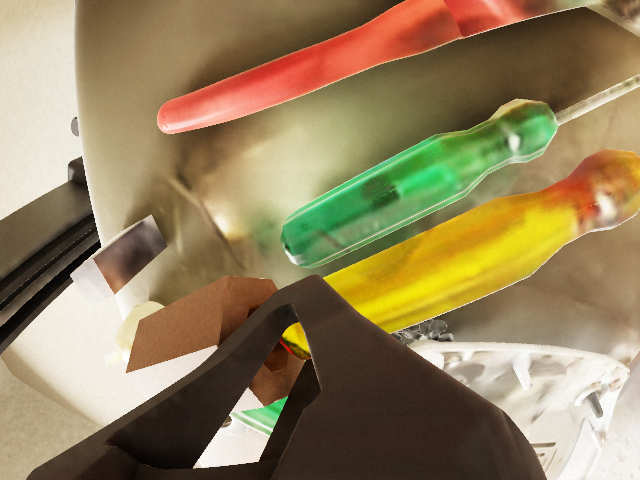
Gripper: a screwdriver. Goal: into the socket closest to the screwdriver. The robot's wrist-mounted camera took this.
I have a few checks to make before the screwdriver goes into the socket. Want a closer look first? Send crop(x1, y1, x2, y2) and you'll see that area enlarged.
crop(220, 130, 520, 430)
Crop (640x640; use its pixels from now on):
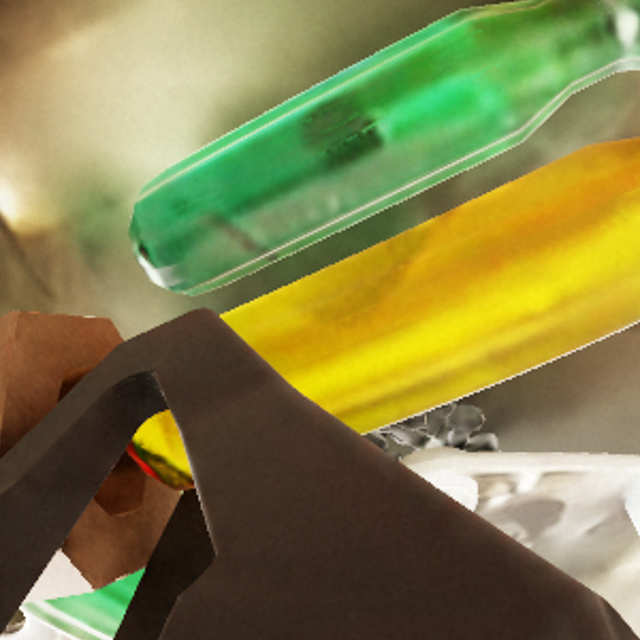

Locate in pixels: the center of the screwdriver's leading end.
(139,430)

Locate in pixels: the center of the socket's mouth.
(104,439)

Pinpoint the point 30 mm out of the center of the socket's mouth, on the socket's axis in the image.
(303,366)

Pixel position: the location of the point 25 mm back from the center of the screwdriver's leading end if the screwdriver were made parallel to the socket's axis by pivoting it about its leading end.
(298,372)

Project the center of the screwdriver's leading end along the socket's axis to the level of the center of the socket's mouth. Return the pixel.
(128,434)

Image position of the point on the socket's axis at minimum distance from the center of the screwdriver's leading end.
(115,435)

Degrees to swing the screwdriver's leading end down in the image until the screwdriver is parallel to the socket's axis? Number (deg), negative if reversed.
+0.2

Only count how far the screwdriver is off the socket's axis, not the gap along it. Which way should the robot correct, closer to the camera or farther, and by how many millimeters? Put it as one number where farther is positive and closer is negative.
-6.1 mm

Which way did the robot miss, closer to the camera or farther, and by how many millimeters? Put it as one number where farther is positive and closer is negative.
+6.1 mm
